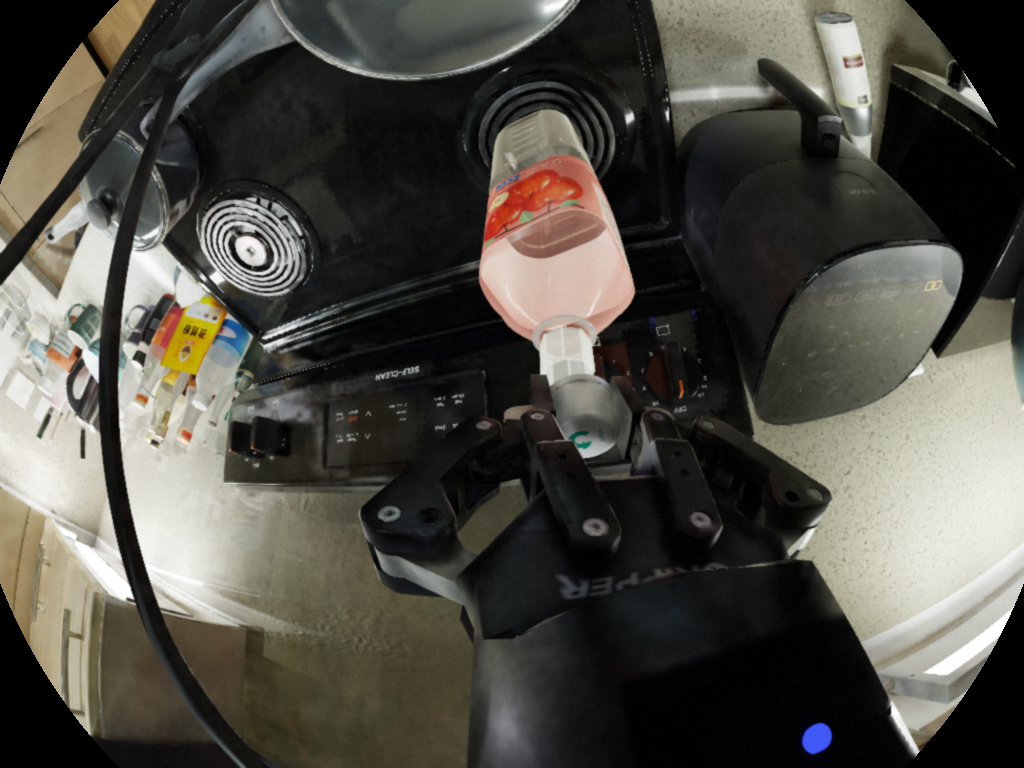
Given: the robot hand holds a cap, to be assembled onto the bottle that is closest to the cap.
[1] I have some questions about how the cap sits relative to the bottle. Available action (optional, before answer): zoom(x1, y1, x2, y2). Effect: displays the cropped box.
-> zoom(510, 330, 670, 490)
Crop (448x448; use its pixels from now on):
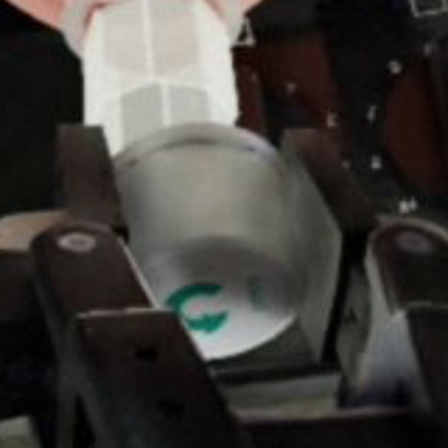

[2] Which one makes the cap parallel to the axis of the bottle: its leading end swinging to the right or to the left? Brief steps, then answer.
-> Leading end at (192, 191)
20 mm back along its center line: (208, 288)
If it were straight, that would be at (202, 303)
The difference has a component of 6.6 px to the right
At about 6.61 px/mm, that's 6.6 / 6.61 = 1.0 mm
Its tail end leans asin(1.0 / 20) = 3° that way, so its leading end points to the left
Final answer: right

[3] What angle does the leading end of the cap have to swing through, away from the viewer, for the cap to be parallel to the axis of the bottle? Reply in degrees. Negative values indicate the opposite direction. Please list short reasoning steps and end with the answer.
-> If it were straight, the cap would be seen about 59° from end-on
It's seen about 47° from end-on
Its tail end leans 59 - 47 = 12° toward the viewer, so its leading end points away from the viewer
Final answer: -12

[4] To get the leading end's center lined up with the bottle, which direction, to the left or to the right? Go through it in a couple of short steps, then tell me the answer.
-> Leading end at (192, 191), bottle at (160, 124)
Gap along the axis ≈ 13.8 mm
Pushed straight on, it lands at (185, 121)
Its miss has a component of 25.2 px to the right
Scale that way ≈ 5.9 px/mm
Offset = 25.2 / 5.9 = 4.3 mm
Final answer: left
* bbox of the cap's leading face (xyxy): [96, 120, 287, 253]
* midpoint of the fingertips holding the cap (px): (186, 182)
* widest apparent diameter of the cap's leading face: 192 px
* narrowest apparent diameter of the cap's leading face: 132 px
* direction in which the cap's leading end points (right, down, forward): [0.00, -0.70, 0.71]
